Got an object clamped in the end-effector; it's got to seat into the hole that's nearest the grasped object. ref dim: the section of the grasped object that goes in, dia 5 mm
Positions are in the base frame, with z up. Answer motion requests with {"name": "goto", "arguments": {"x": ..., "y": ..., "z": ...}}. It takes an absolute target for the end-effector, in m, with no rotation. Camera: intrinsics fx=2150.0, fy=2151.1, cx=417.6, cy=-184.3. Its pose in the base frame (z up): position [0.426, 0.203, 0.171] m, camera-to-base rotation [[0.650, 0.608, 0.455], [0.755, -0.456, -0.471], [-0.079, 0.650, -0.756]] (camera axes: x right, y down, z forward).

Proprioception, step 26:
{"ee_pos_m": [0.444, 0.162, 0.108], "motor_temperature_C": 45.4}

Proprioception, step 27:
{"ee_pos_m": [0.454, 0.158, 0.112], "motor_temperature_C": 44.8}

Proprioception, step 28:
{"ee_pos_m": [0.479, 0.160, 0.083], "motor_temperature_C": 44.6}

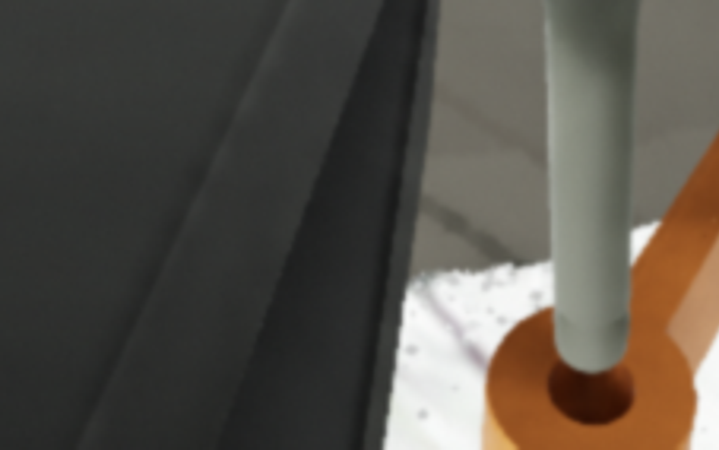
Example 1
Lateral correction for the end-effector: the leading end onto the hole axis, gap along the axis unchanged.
{"name": "goto", "arguments": {"x": 0.479, "y": 0.160, "z": 0.083}}
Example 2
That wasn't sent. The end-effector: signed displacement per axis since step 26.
[0.035, -0.002, -0.025]
